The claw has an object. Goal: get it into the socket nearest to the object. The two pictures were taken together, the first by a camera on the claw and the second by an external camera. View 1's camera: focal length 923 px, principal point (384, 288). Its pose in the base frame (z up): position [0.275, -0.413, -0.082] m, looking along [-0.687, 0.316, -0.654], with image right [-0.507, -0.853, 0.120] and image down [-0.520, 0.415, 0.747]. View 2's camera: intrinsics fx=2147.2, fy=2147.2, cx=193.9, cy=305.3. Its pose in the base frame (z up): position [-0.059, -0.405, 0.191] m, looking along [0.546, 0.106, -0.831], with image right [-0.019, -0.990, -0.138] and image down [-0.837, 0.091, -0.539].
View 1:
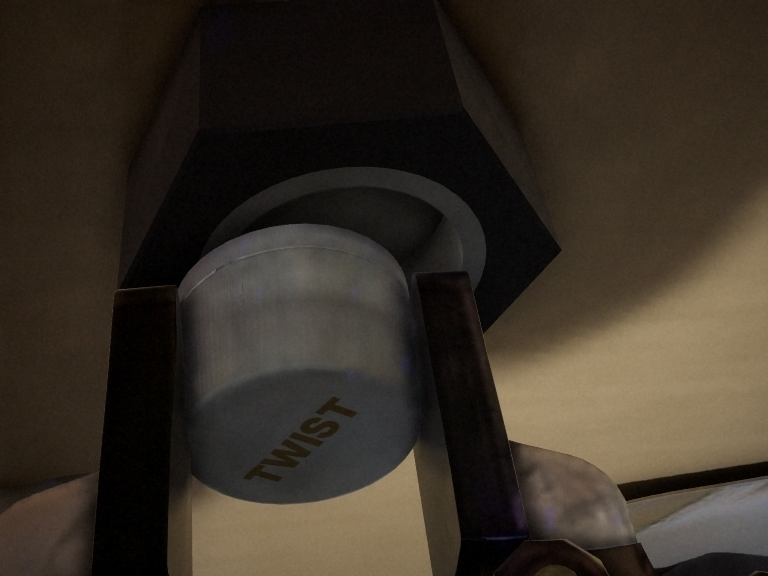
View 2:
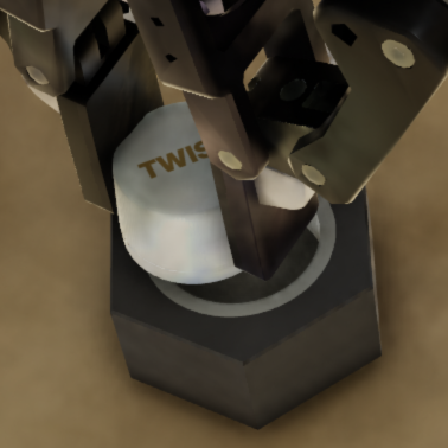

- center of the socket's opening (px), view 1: (343, 275)
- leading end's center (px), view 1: (291, 309)
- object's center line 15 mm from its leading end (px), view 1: (299, 398)
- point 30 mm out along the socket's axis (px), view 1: (367, 466)
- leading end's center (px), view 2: (200, 221)
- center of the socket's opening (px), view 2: (238, 236)
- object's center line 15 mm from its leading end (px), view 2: (191, 176)
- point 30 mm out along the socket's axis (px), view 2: (219, 148)
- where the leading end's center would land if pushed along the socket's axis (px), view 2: (202, 231)
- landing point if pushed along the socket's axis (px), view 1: (290, 289)

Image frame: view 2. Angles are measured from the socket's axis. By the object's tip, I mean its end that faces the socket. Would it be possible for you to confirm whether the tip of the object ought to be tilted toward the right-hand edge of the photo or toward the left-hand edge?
It ought to be tilted toward the right-hand edge.

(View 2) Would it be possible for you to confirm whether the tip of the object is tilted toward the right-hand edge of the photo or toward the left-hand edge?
It is tilted toward the left-hand edge.

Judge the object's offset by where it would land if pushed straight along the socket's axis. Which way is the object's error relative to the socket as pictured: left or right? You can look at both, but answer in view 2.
Left

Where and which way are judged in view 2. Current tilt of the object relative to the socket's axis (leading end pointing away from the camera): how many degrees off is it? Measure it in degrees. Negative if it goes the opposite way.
-1

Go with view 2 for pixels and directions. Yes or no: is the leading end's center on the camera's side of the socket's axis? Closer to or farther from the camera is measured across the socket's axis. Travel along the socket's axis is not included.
no

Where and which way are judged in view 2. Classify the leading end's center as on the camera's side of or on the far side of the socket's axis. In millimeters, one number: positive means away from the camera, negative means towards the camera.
3.2
